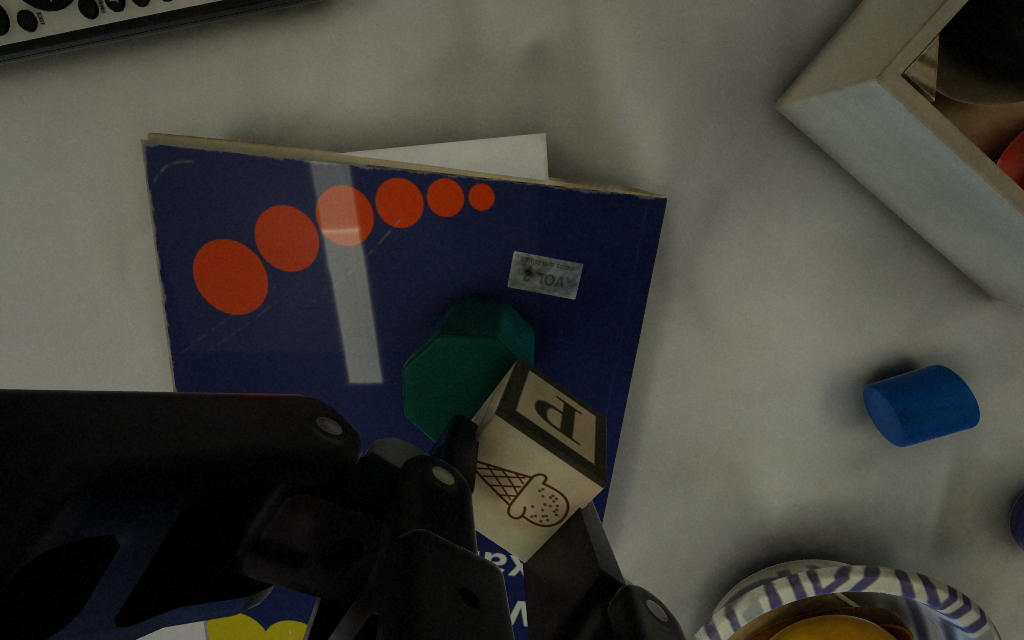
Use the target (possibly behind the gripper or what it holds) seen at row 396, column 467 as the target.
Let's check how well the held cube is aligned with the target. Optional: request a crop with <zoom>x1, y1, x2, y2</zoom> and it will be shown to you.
<zoom>270, 170, 740, 640</zoom>
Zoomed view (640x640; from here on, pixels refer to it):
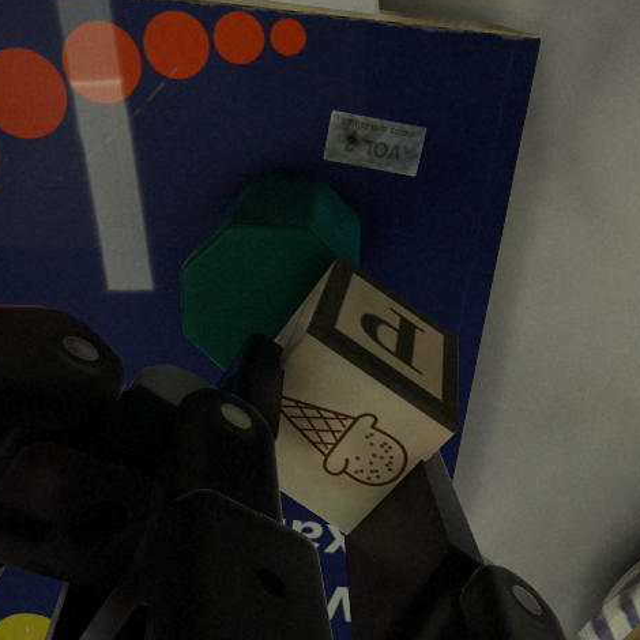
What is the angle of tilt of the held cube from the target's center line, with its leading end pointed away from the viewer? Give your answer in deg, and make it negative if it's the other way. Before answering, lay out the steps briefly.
If it were straight, the held cube would be seen about 30° from end-on
It's seen about 32° from end-on
Its back end leans 32 - 30 = 2° away from the viewer, so its leading end points toward the viewer
=> -2
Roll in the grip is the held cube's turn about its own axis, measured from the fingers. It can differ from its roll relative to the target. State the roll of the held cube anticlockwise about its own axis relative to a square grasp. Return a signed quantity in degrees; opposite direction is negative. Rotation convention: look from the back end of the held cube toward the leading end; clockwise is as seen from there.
0
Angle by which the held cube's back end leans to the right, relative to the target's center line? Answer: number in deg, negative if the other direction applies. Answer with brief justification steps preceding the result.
Leading end at (355, 348)
20 mm back along its center line: (340, 407)
If it were straight, that would be at (353, 405)
The difference has a component of 12.1 px to the left
At about 5.64 px/mm, that's 12.1 / 5.64 = 2.1 mm
Its back end leans asin(2.1 / 20) = 6° that way, so its leading end points to the right
=> -6
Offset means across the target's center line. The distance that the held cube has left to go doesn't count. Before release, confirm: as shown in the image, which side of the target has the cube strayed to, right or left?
Right
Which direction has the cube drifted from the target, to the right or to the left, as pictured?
It has drifted to the right.
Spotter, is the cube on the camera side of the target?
No
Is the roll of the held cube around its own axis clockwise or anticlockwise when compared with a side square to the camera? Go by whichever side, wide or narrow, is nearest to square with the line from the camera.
clockwise
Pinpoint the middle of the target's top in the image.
(268, 308)
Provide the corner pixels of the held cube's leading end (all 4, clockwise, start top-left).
(340, 253), (459, 336), (370, 434), (259, 358)
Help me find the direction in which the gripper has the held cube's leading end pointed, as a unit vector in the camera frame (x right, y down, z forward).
[0.18, -0.33, 0.93]
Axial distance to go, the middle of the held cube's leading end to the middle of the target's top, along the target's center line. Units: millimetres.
7.8 mm
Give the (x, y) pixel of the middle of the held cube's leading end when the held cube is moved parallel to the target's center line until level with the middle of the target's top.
(356, 329)
